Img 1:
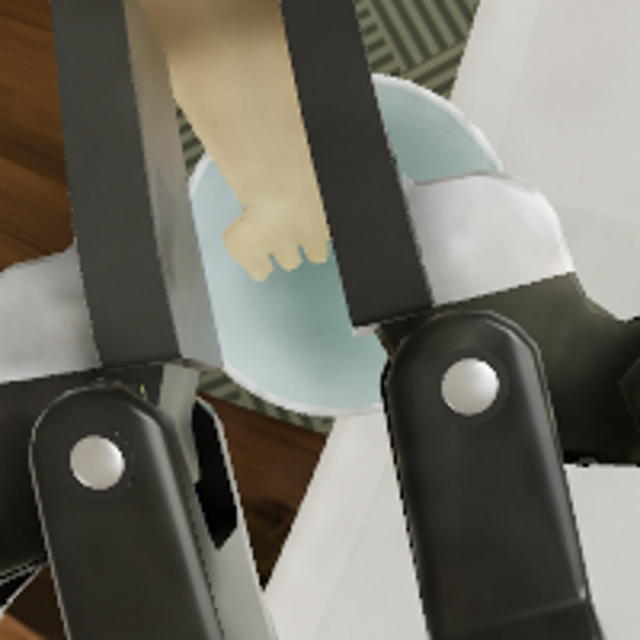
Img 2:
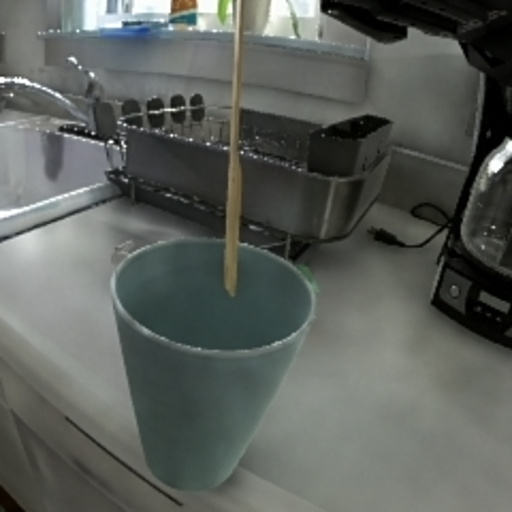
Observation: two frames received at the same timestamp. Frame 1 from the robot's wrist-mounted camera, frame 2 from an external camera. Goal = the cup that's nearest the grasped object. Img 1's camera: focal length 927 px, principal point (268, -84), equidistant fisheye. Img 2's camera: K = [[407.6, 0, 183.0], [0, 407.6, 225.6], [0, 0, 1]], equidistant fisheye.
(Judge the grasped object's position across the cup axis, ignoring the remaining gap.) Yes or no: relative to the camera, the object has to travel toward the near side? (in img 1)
Yes
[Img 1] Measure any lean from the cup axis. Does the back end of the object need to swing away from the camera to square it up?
Yes
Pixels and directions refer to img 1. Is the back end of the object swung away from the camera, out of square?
No
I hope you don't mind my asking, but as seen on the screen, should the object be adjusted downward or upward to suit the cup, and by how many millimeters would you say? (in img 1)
Upward, 8 mm
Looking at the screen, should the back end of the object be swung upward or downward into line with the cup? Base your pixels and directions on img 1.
downward
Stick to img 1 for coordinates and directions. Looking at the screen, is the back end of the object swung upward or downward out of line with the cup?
upward
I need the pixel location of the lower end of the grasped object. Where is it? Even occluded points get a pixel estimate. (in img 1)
(306, 265)
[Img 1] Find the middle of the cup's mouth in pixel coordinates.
(337, 240)
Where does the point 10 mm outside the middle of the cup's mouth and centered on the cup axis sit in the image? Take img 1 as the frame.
(326, 235)
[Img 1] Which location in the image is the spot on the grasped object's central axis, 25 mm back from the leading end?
(298, 243)
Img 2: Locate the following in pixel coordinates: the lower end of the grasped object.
(228, 285)
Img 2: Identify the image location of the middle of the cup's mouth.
(215, 283)
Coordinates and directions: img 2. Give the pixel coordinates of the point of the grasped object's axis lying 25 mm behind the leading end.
(232, 224)
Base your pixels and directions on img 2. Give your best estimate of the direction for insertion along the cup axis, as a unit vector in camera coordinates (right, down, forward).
[-0.07, 0.91, 0.42]
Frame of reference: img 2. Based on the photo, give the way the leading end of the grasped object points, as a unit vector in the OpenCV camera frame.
[-0.04, 0.98, 0.20]
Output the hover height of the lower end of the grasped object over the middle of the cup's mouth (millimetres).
5
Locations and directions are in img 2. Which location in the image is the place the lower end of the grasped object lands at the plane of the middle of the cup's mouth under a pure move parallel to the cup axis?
(227, 294)
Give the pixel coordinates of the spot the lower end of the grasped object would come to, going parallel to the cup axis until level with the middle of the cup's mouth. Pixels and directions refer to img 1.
(311, 267)
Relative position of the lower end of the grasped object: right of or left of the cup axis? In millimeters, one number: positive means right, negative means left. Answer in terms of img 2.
+6
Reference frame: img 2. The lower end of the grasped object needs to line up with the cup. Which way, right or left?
left
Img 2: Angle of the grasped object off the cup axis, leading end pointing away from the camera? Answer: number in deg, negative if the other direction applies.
-13
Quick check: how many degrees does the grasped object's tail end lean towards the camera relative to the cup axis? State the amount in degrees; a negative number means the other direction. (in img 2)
-13
